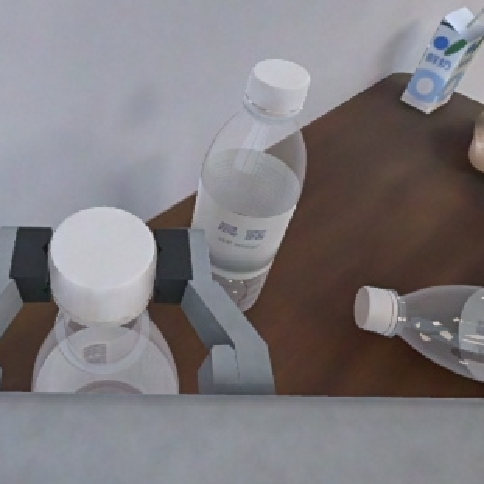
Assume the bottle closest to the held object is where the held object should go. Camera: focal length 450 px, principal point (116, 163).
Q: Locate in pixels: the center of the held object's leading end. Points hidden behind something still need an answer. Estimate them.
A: (102, 281)

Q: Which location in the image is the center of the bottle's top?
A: (102, 324)

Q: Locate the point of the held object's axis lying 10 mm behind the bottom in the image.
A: (102, 261)

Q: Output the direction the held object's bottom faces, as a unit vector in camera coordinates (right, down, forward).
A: [-0.02, 0.75, 0.66]

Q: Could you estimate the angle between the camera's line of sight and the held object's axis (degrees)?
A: 34

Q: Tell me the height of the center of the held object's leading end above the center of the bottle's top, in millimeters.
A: 26.8

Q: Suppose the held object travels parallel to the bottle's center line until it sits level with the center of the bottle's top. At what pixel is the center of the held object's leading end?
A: (104, 324)

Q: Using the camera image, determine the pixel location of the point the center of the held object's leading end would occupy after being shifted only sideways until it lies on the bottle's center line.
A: (100, 282)
